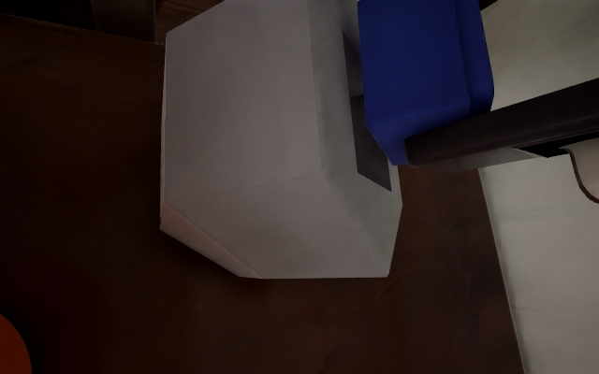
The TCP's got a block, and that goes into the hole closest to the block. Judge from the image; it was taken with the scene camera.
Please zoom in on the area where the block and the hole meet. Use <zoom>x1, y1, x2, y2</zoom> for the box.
<zoom>239, 0, 599, 360</zoom>
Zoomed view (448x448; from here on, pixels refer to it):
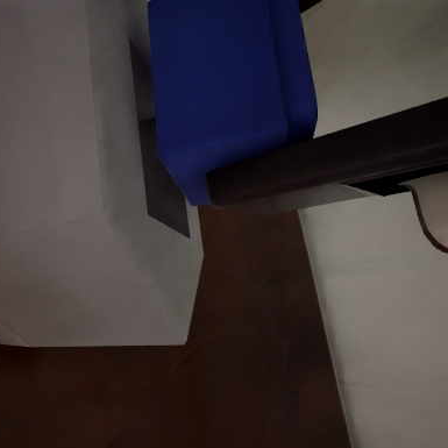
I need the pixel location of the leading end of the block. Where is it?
(171, 116)
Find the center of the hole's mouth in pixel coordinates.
(163, 151)
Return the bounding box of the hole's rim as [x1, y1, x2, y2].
[128, 33, 190, 239]
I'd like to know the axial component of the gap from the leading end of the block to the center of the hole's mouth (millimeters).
2.8
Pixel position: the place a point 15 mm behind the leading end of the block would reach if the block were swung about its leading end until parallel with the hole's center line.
(248, 94)
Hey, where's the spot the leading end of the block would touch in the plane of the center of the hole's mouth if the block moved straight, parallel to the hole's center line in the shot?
(158, 120)
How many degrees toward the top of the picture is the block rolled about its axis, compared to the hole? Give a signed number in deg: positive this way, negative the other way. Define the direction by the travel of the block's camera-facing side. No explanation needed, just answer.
4
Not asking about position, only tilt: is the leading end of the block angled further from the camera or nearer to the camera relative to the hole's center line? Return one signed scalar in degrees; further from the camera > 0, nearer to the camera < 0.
-1
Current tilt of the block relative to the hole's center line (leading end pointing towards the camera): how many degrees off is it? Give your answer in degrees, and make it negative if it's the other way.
1
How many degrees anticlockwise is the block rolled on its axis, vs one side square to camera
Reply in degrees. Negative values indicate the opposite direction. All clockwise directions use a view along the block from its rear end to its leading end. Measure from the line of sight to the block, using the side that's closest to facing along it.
-30
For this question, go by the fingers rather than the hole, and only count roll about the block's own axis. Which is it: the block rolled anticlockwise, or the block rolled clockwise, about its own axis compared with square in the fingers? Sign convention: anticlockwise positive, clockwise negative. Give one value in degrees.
-6
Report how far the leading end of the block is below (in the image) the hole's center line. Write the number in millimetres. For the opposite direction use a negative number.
-6.6
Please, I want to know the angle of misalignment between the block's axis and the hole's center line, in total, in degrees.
2
